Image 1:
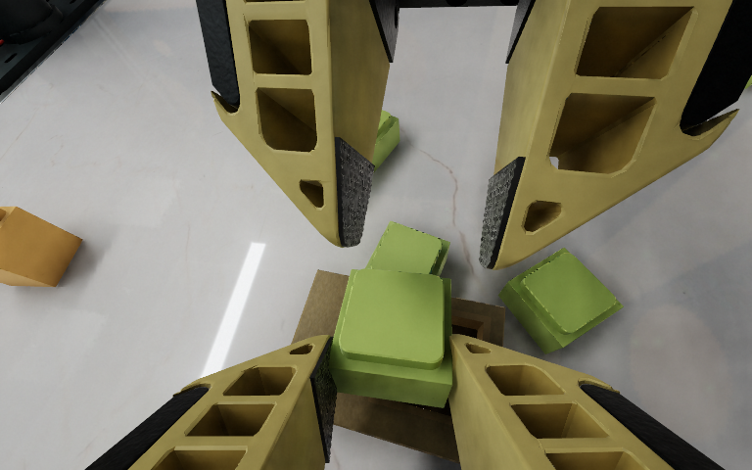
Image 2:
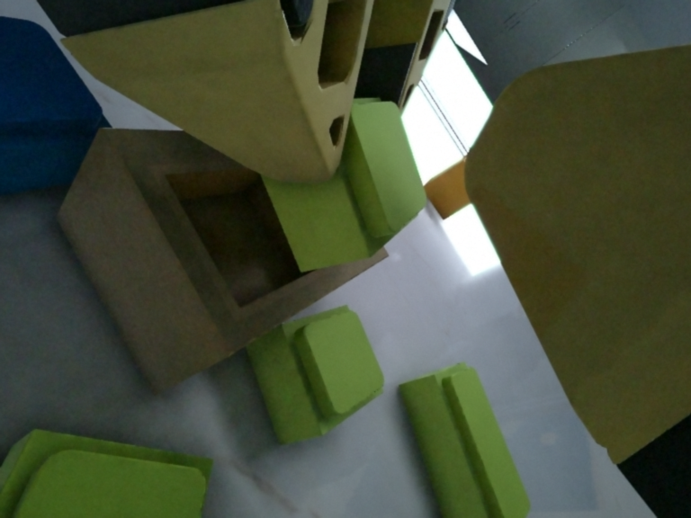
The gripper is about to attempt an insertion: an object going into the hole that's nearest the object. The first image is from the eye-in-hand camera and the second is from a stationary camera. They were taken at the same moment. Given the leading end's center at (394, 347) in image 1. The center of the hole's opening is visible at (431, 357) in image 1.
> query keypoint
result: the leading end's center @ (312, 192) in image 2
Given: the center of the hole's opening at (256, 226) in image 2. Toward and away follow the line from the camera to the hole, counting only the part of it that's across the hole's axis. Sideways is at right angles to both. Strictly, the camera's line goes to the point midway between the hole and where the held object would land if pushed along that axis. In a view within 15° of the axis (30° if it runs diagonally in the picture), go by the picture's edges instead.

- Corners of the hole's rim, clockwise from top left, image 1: (396, 303), (483, 322), (474, 423), (376, 395)
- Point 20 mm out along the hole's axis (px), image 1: (435, 348)
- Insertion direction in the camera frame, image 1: [0.11, 0.48, 0.87]
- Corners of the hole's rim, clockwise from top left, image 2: (163, 174), (268, 166), (325, 264), (239, 308)
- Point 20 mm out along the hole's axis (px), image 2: (308, 181)
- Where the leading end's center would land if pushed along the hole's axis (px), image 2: (286, 213)
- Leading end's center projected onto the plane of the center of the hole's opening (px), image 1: (396, 352)
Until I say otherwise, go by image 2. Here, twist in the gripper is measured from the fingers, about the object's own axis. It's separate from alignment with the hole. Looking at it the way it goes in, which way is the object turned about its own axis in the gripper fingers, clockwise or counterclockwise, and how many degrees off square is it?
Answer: 8.2° clockwise
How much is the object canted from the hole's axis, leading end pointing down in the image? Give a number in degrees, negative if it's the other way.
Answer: -15.3
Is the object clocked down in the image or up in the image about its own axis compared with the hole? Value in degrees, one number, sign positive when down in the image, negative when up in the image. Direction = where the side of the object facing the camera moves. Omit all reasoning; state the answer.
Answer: +6.7
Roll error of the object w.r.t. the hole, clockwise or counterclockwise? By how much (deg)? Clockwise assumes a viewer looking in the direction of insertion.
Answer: Counterclockwise, 6.7 degrees
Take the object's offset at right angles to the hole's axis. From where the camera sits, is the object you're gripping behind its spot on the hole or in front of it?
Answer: Behind
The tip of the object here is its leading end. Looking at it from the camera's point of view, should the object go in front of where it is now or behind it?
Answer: front
